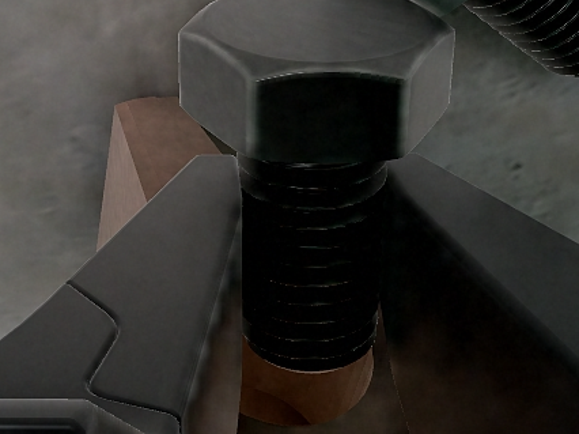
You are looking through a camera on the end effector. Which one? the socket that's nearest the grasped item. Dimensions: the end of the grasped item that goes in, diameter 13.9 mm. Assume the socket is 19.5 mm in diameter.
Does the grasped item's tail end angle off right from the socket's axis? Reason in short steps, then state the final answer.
Leading end at [308, 335]
30 mm back along its center line: [318, 58]
If it were straight, that would be at [380, 103]
The difference has a component of 73.4 px left
At about 11.72 px/mm, that's 73.4 / 11.72 = 6.3 mm
Its tail end leans asin(6.3 / 30) = 12° that way, so its leading end points right
Answer: no
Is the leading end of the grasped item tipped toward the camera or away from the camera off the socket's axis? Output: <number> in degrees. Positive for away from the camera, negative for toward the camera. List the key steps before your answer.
If it were straight, the grasped item would be seen about 42° from end-on
It's seen about 53° from end-on
Its tail end leans 53 - 42 = 11° away from the camera, so its leading end points toward the camera
Answer: -11
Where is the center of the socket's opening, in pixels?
[277, 342]
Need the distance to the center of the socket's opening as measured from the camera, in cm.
11.6 cm
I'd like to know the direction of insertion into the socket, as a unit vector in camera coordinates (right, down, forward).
[-0.11, 0.80, 0.58]
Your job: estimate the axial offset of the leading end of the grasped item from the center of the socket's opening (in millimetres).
1.9 mm
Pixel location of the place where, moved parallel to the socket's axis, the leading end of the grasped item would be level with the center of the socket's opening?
[304, 347]
